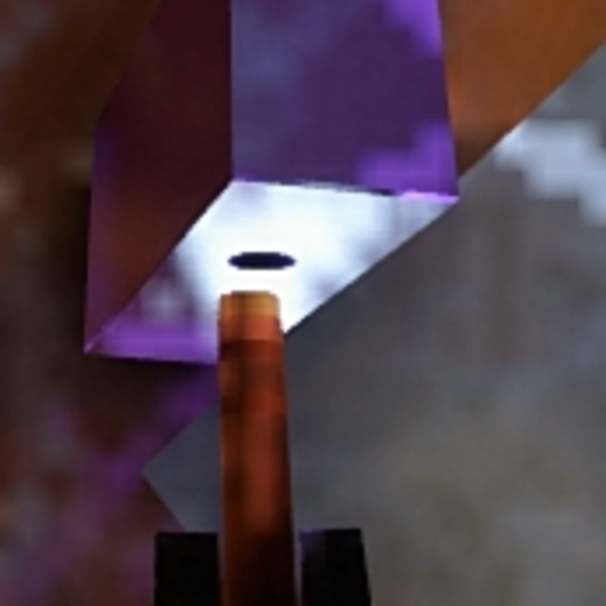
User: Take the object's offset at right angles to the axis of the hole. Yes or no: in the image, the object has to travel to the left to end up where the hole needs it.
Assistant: No

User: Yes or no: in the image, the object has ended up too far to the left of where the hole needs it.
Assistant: Yes
